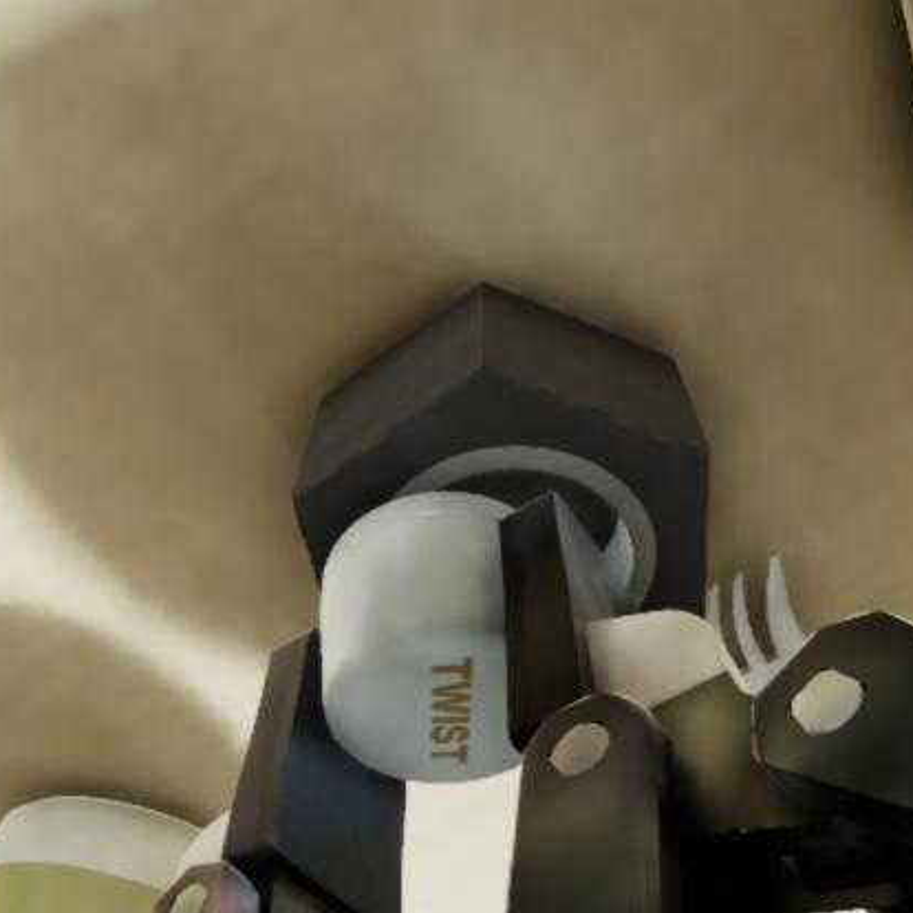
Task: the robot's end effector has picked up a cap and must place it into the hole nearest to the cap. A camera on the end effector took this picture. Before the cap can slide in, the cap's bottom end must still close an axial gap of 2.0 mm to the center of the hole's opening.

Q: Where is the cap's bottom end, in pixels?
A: (440, 589)

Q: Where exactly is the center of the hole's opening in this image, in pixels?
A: (511, 572)

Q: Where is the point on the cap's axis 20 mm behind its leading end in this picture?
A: (449, 704)

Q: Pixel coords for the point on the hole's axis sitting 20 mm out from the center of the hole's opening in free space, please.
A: (515, 684)

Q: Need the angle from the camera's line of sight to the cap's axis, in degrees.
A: 42.5 degrees

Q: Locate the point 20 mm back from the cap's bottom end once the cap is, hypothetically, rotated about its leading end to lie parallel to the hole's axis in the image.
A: (434, 704)

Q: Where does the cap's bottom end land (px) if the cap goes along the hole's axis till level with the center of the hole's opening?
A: (441, 578)

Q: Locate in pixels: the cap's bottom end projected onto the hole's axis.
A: (511, 582)

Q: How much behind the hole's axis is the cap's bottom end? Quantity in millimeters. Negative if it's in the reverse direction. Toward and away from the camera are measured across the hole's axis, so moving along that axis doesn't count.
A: +1.4

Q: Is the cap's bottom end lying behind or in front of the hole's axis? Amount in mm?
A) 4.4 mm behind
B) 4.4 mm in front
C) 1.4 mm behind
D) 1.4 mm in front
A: C

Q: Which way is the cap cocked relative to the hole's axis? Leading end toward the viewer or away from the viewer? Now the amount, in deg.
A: Toward, 0.5 degrees

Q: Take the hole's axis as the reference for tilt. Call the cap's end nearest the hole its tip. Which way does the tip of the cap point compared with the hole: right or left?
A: Left
